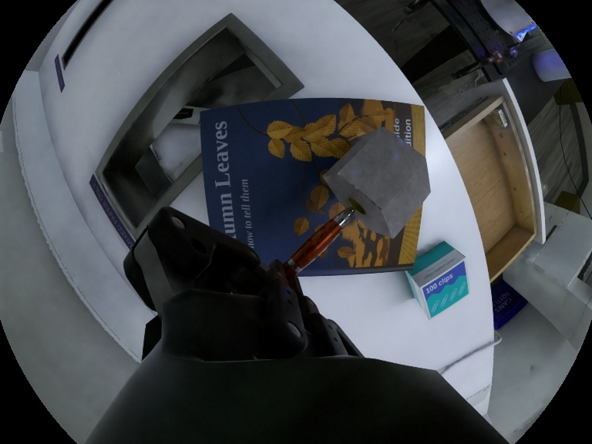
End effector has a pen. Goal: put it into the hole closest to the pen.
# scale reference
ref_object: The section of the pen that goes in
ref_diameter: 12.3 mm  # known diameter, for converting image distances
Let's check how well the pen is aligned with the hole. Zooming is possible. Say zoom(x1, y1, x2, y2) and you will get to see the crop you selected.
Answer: zoom(270, 180, 370, 280)
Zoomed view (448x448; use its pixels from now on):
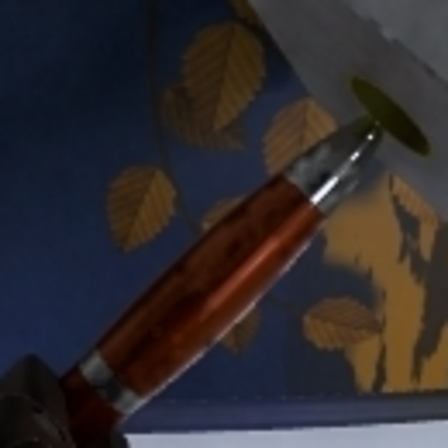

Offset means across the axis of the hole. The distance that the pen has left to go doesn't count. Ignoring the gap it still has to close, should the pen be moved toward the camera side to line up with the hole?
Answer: Yes

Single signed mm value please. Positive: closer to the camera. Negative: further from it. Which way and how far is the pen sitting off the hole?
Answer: -5

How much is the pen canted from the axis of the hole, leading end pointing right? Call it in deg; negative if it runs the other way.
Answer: 2

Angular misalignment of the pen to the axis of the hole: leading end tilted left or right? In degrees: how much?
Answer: right, 2 degrees

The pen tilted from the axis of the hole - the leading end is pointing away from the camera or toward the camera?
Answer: toward
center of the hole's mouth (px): [390, 116]
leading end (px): [376, 122]
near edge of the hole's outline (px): [399, 106]
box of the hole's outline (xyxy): [350, 77, 430, 155]
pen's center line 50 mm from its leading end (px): [137, 354]
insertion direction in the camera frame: [0.70, -0.71, 0.00]
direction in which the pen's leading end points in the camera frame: [0.70, -0.70, -0.14]
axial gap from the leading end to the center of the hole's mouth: 1 mm
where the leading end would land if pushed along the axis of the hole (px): [379, 119]
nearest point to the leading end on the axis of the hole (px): [387, 119]
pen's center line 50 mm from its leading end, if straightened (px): [138, 368]
